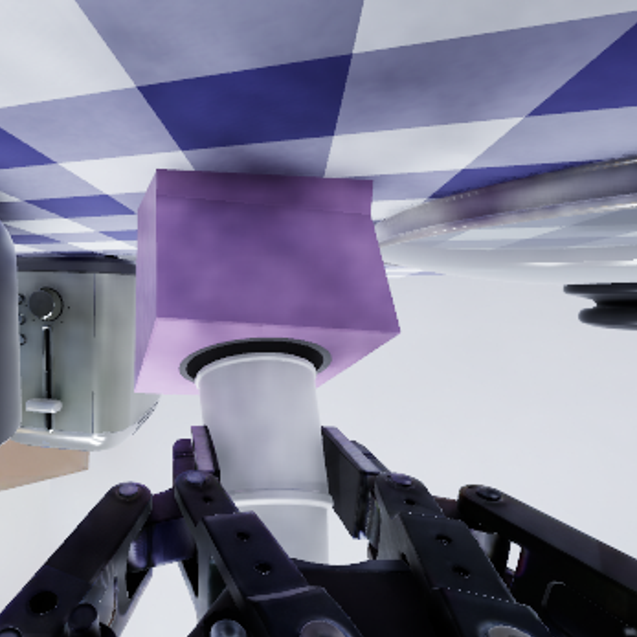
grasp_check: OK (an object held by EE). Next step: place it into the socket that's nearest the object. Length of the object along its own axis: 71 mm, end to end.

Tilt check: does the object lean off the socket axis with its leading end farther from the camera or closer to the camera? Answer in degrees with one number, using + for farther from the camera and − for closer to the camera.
+3.2

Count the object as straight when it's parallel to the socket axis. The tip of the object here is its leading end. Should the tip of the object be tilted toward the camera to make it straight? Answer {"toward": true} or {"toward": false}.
{"toward": true}

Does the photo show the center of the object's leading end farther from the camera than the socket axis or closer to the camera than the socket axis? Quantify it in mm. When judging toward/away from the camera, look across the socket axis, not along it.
3.0 mm farther
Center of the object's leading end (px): (254, 376)
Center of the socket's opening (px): (252, 367)
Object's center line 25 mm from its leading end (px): (261, 439)
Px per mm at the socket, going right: 2.6
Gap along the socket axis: 2.8 mm
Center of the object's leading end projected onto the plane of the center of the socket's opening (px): (253, 370)
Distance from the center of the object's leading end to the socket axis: 3.0 mm
